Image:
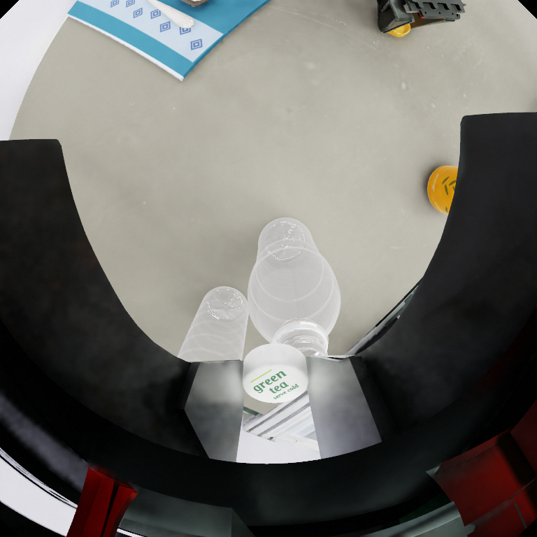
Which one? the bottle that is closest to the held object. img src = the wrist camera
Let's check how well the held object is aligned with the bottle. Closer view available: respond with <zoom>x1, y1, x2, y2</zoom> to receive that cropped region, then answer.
<zoom>200, 250, 380, 430</zoom>
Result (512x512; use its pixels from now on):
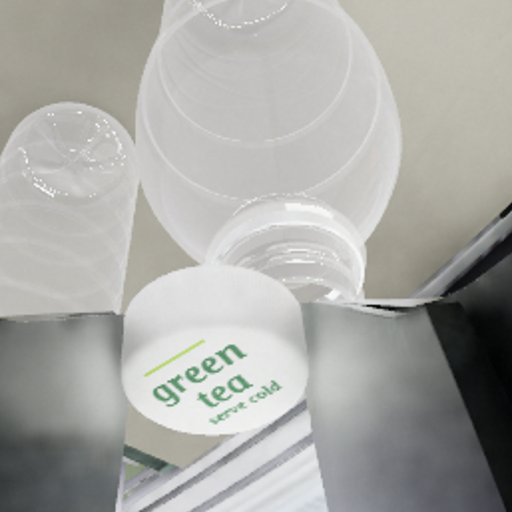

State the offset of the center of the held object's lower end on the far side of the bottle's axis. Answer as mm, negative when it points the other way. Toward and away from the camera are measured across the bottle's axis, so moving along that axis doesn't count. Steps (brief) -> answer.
Leading end at [213, 329], bottle at [293, 327]
Gap along the axis ≈ 5.1 mm
Pushed straight on, it lands at [213, 309]
Its miss has a component of 24.2 px closer to the camera
Scale that way ≈ 3.92 px/mm
Offset = 24.2 / 3.92 = 6.2 mm
=> -6.2

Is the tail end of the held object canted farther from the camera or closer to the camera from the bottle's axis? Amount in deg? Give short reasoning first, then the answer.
If it were straight, the held object would be seen about 46° from end-on
It's seen about 47° from end-on
Its tail end leans 47 - 46 = 1° farther from the camera, so its leading end points closer to the camera
=> 1 degree farther

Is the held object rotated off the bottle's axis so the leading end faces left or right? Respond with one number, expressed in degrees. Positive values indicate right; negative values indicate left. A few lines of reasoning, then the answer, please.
Leading end at [213, 329]
10 mm back along its center line: [215, 374]
If it were straight, that would be at [213, 373]
The difference has a component of 1.3 px right
At about 6.31 px/mm, that's 1.3 / 6.31 = 0.2 mm
Its tail end leans asin(0.2 / 10) = 1° that way, so its leading end points left
=> -1

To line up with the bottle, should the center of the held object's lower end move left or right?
Right

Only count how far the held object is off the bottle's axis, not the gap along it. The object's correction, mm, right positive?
14.0 mm

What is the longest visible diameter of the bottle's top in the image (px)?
137

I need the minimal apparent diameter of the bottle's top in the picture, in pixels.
93

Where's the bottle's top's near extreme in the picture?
[292, 276]

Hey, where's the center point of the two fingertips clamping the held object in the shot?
[211, 297]

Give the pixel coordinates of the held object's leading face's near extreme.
[205, 264]

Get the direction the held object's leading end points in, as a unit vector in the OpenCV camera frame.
[-0.01, -0.42, 0.91]
